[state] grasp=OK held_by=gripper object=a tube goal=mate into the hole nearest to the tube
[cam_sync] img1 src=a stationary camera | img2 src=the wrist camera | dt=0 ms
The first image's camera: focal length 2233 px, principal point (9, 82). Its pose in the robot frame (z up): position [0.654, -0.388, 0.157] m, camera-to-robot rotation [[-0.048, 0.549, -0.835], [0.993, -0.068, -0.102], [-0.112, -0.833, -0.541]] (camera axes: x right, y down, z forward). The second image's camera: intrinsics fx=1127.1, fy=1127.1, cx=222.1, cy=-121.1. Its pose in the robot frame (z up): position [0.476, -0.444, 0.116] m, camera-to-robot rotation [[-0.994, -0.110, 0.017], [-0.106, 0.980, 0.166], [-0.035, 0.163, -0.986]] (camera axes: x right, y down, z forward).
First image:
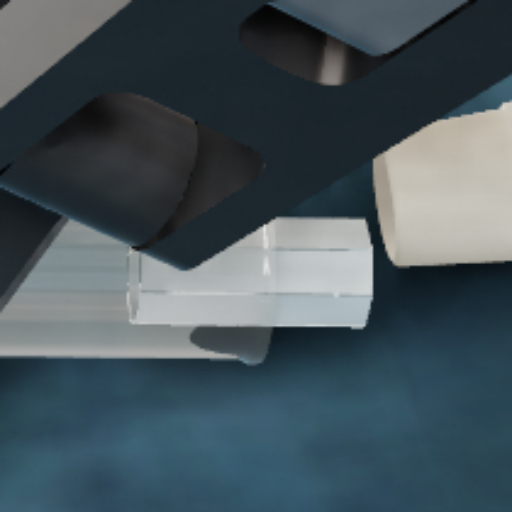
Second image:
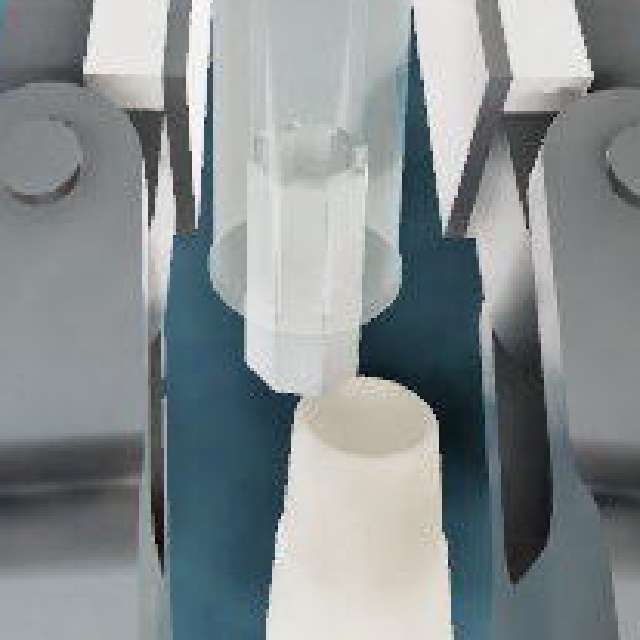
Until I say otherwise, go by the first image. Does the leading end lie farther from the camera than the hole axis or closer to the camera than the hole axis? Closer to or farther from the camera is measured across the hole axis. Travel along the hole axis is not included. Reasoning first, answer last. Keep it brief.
The first image: leading end at (359, 272), hole at (384, 200)
The second image: leading end at (303, 353), hole at (365, 415)
Let g be the gap along the axis, d the offset away from the first image's camera, and s the offset downward in the first image
s ≈ 7.4 mm
In the first image it looks 3.6 mm out along the axis: 0.99 g + 0.14 d = 3.6
In the second image it looks -6.8 mm across the axis (right is positive): 0.72 d - 0.7 s = -6.8
Solving: g = 4.0 mm, d = -2.3 mm
So: Closer
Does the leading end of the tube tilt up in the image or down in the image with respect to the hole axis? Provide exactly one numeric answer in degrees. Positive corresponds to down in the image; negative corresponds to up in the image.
8
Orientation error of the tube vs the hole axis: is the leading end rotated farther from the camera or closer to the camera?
Farther
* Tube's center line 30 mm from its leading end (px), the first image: (81, 268)
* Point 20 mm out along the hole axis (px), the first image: (200, 223)
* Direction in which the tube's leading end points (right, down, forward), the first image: [1.00, 0.02, 0.08]
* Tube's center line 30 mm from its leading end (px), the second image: (309, 104)
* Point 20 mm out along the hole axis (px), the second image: (371, 232)
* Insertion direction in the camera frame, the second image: [-0.01, 0.99, 0.16]
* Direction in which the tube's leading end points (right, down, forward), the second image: [0.00, 0.94, 0.33]
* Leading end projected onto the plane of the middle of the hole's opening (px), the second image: (302, 387)
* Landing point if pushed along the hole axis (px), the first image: (396, 268)
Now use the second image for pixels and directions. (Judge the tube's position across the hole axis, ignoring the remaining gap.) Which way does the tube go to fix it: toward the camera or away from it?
Toward the camera, 4.0 mm.
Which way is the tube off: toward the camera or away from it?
Away from the camera, 4.0 mm.
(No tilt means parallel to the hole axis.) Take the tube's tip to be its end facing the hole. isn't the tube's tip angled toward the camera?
no
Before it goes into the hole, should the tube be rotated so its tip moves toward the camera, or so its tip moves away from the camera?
It should be rotated so its tip moves toward the camera.
